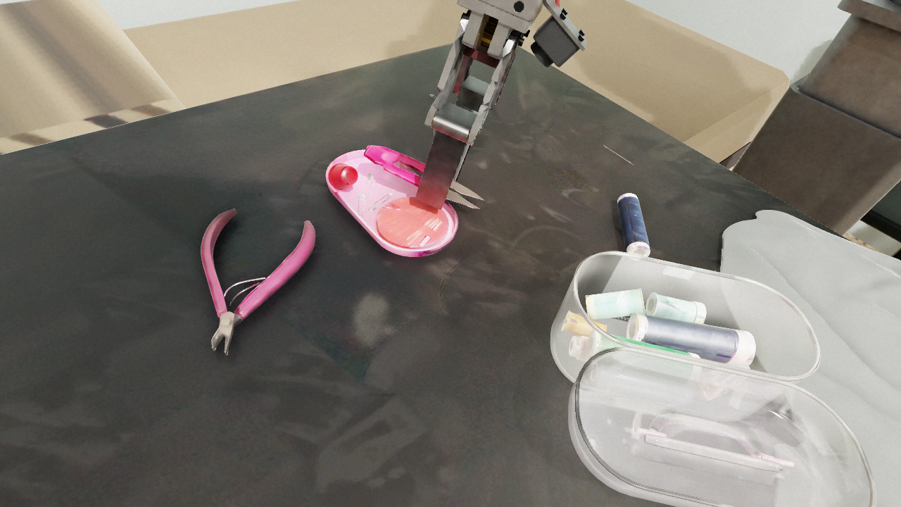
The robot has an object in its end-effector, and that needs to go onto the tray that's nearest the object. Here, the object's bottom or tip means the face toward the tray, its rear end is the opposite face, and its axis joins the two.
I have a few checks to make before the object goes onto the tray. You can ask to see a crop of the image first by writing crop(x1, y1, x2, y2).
crop(270, 90, 590, 410)
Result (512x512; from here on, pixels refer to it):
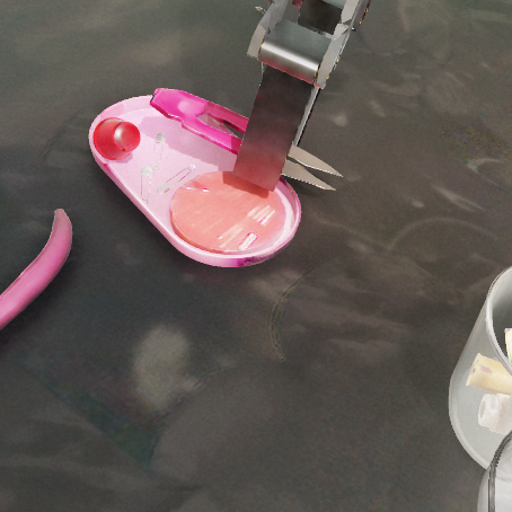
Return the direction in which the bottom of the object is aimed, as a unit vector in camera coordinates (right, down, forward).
[-0.30, 0.56, 0.77]
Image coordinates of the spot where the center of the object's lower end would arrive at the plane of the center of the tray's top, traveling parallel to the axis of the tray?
(244, 159)
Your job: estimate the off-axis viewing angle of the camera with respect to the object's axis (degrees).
46
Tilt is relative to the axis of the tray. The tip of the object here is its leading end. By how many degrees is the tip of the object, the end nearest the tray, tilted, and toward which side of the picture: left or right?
11° to the left
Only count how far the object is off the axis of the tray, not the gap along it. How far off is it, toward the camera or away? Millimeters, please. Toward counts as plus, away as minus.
-9.0 mm
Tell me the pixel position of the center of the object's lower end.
(246, 140)
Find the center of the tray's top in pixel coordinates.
(192, 168)
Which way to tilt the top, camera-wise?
Away from the camera.
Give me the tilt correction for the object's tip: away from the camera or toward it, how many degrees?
Toward the camera, 7°
